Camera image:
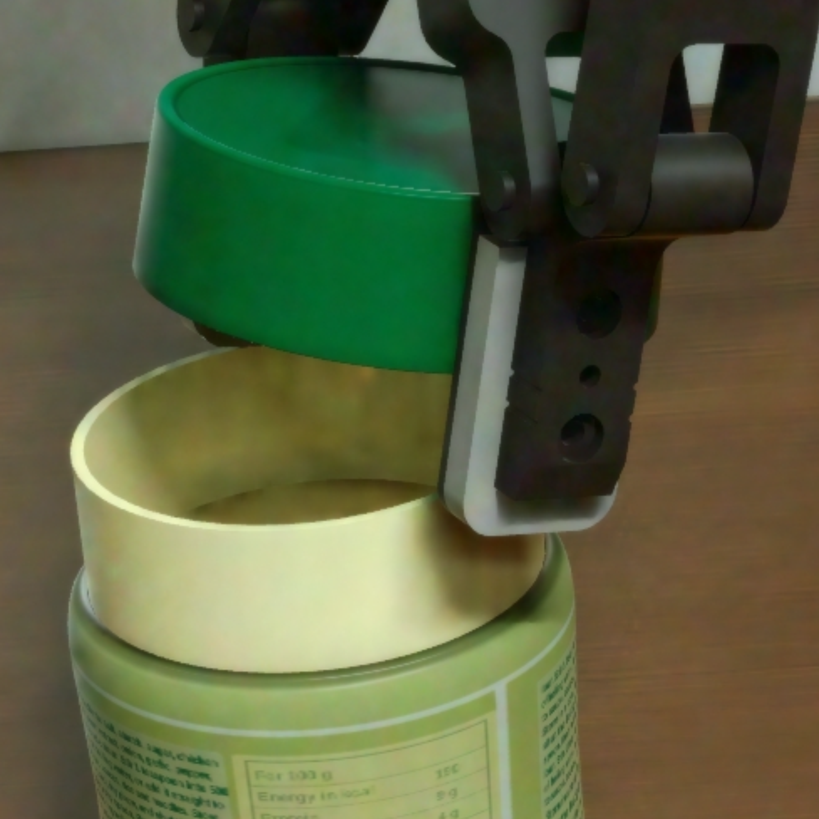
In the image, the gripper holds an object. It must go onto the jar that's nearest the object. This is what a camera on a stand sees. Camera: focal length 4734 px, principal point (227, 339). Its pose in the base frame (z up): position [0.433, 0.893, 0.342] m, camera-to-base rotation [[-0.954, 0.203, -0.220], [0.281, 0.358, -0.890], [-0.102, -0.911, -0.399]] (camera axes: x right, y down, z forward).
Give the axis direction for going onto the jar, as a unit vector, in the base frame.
[0.00, 0.00, -1.00]
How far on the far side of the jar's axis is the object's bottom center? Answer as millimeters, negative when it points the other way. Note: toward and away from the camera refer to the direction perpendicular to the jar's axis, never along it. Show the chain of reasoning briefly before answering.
Bottom at (395, 290), jar at (301, 427)
Gap along the axis ≈ 19.5 mm
Pushed straight on, it lands at (408, 426)
Its miss has a component of 9.3 px to the near side
Scale that way ≈ 3.17 px/mm
Offset = 9.3 / 3.17 = 2.9 mm
So: -2.9
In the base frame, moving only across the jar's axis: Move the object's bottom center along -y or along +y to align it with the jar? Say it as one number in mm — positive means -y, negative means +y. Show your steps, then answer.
Move right ≈ -14.0 mm, along [-0.96, 0.27, 0.00]
Move to the far side ≈ 2.9 mm, along [-0.27, -0.96, 0.00]
y: -14.0 × 0.27 + 2.9 × -0.96 = -6.6 mm
So: 6.6
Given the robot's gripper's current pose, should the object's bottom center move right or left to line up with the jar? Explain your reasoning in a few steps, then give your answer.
Bottom at (395, 290), jar at (301, 427)
Gap along the axis ≈ 19.5 mm
Pushed straight on, it lands at (408, 426)
Its miss has a component of 106.1 px right
Scale that way ≈ 7.59 px/mm
Offset = 106.1 / 7.59 = 14.0 mm
So: Left
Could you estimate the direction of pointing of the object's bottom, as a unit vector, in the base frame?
[0.22, 0.04, -0.97]
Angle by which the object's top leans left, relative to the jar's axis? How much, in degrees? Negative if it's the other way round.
-12
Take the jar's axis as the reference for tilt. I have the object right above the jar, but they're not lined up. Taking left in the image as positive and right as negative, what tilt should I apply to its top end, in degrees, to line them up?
12°
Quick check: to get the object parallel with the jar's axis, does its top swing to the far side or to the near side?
Near side
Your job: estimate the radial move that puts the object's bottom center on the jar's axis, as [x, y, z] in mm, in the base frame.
[12.7, -6.5, 0.0]
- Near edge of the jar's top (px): (309, 529)
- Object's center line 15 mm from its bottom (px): (407, 179)
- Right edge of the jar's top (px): (535, 404)
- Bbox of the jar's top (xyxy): [68, 332, 534, 530]
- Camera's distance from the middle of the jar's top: 62.6 cm
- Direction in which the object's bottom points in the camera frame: [-0.10, 0.95, 0.30]
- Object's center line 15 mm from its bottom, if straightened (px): (384, 183)
